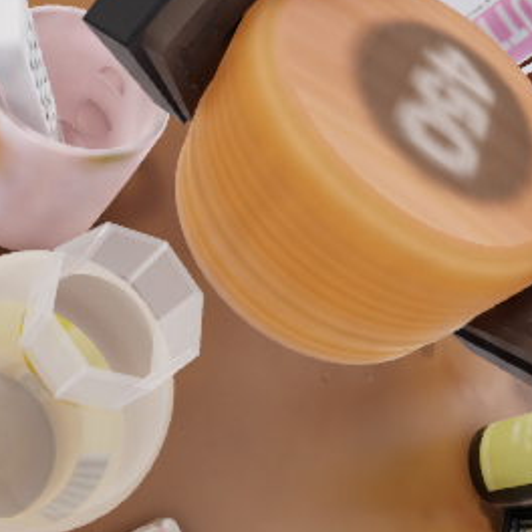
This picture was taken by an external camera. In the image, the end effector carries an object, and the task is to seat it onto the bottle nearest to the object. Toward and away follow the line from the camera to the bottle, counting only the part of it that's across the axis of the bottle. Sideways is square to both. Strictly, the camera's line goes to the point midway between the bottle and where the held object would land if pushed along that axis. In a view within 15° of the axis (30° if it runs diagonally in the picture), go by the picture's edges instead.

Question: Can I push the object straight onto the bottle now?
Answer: Not yet. Swing the object's back end 9° toward the bottom of the picture and 13° further from the camera, pivoting on its leading end. Shift the object 6.4 mm toward the top of the picture and 1.6 mm nearer to the camera. Then push it straight on.
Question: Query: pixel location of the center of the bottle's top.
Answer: (128, 302)
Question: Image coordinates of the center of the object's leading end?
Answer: (332, 209)
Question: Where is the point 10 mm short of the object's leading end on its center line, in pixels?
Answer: (383, 155)
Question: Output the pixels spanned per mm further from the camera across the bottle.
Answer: 5.8
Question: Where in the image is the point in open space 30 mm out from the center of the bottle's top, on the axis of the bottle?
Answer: (240, 201)
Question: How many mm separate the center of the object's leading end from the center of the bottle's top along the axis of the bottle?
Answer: 37.7 mm
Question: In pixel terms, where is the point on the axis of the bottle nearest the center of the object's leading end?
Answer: (284, 164)
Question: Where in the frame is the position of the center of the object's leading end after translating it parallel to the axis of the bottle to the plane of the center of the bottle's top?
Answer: (162, 330)
